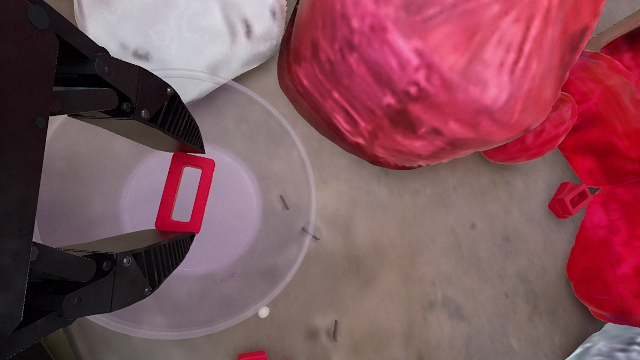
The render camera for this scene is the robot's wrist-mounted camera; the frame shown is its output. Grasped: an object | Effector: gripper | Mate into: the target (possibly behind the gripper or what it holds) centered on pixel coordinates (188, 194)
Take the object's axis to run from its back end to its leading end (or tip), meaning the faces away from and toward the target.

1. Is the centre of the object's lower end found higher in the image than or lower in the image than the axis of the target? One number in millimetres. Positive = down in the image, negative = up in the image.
-0.1
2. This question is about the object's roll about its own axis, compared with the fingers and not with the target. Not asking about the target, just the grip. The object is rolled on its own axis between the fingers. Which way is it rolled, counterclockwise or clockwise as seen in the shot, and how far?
Clockwise, 7°
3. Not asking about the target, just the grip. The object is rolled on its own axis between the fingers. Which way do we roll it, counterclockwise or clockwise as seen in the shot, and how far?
Counterclockwise, 7°
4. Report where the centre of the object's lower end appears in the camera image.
(187,194)
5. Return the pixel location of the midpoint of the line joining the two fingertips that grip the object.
(182,191)
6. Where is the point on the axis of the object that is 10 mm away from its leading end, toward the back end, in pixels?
(186,193)
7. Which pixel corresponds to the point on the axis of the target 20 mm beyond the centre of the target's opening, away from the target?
(183,190)
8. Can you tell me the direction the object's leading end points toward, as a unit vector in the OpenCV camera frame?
[-0.33, 0.10, 0.94]
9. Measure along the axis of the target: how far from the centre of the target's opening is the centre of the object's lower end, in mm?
Can't tell exactly from nearly end-on: roughly 0 to 10 mm. A side view would help.
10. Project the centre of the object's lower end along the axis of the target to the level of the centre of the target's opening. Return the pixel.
(188,194)
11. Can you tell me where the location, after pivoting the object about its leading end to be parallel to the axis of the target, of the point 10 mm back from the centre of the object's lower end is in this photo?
(185,192)
